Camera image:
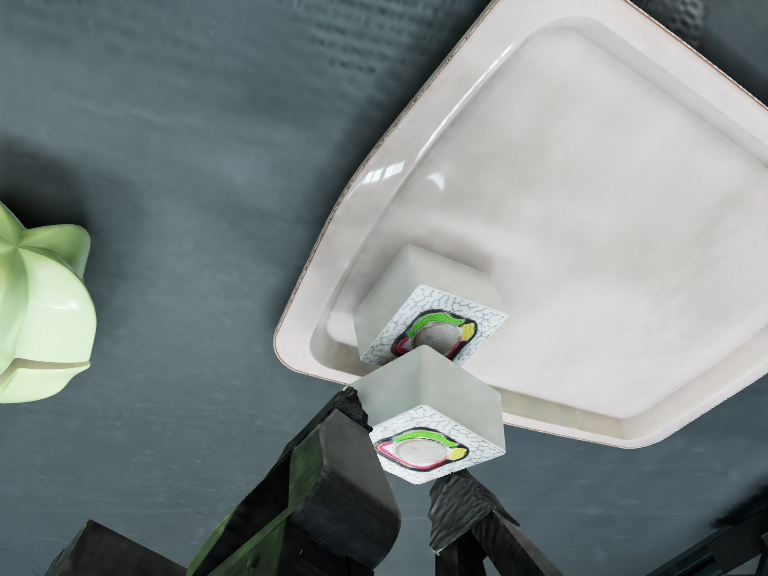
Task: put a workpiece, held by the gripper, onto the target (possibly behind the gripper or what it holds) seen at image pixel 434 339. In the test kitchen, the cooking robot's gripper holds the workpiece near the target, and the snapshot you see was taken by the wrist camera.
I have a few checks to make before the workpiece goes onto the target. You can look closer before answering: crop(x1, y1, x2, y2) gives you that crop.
crop(230, 226, 580, 576)
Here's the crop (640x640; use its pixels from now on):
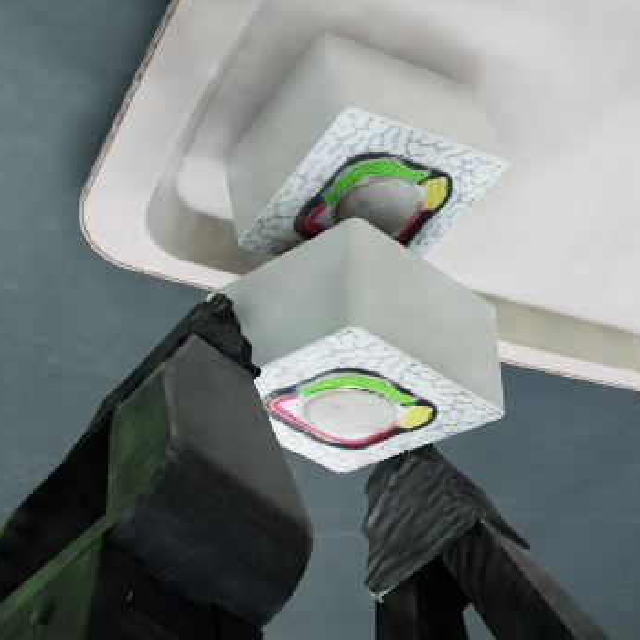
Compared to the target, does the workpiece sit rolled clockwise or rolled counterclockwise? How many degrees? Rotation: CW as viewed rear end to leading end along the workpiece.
clockwise, 12°
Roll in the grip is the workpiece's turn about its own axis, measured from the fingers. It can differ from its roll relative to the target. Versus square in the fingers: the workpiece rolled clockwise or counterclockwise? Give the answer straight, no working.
clockwise
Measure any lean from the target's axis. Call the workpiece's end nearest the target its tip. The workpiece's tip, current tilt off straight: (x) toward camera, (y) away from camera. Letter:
x
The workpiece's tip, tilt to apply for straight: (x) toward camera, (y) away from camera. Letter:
y
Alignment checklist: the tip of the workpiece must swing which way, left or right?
left
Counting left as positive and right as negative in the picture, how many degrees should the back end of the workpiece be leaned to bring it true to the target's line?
-14°
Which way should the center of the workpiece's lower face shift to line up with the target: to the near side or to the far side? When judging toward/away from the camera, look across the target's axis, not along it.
near side
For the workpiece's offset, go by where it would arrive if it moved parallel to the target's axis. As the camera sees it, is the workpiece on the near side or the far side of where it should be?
the far side
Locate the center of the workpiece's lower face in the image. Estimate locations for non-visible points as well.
[349, 299]
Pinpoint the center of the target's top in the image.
[374, 207]
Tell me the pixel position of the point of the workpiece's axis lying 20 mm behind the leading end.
[347, 403]
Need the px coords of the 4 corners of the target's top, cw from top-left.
[348, 106], [515, 165], [395, 290], [234, 249]
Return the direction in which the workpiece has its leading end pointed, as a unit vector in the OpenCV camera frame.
[0.06, -0.74, 0.67]
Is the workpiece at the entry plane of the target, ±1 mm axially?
no
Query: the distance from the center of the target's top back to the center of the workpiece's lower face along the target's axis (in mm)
11.0 mm
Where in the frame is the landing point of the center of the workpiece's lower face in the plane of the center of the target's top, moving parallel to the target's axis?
[335, 251]
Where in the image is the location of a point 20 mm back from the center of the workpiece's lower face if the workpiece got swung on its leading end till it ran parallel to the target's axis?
[376, 397]
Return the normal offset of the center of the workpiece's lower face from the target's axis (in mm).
12.8 mm
